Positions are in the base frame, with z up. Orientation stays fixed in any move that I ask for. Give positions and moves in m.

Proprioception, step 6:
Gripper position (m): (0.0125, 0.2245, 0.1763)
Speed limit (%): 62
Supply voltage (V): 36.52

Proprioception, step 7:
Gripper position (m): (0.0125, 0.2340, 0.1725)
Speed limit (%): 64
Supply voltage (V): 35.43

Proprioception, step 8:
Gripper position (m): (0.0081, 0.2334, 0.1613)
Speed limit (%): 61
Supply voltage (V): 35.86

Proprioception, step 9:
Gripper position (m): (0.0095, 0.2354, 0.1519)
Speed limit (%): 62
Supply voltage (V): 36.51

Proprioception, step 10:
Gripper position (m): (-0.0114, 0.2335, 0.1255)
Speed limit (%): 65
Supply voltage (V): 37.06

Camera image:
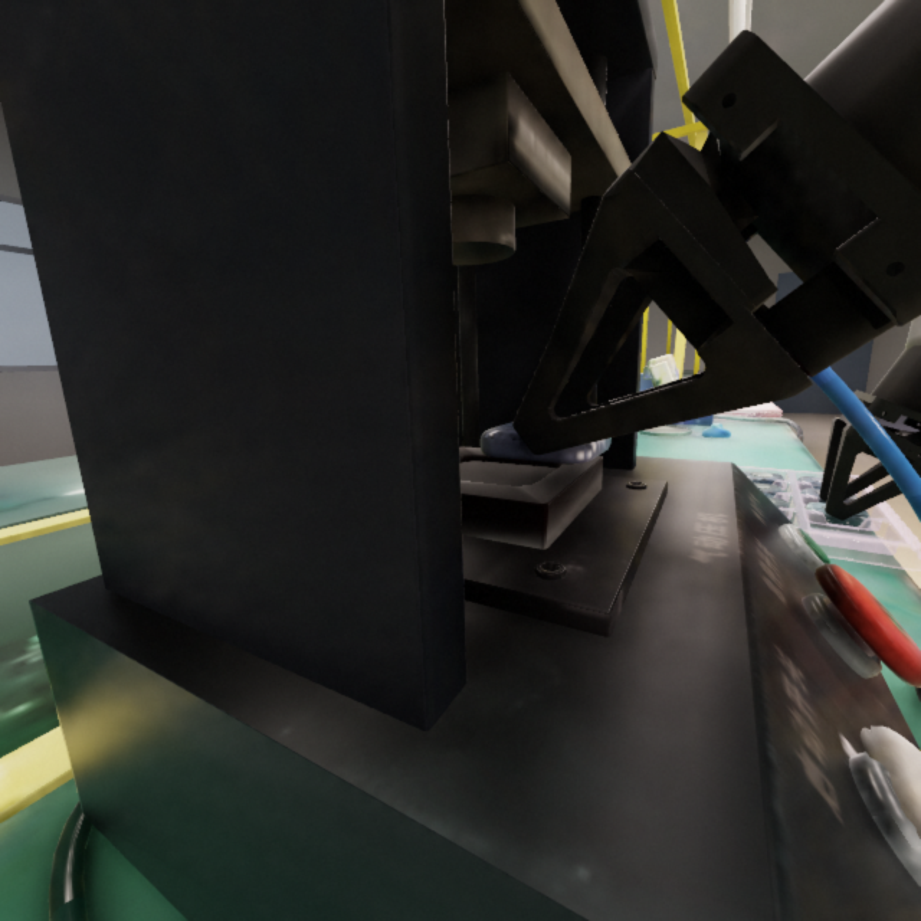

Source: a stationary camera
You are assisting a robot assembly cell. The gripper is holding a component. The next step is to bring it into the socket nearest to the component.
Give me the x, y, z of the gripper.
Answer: (-0.0114, 0.2335, 0.1255)

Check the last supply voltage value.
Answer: 37.06 V

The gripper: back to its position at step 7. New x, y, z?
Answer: (0.0125, 0.2340, 0.1725)
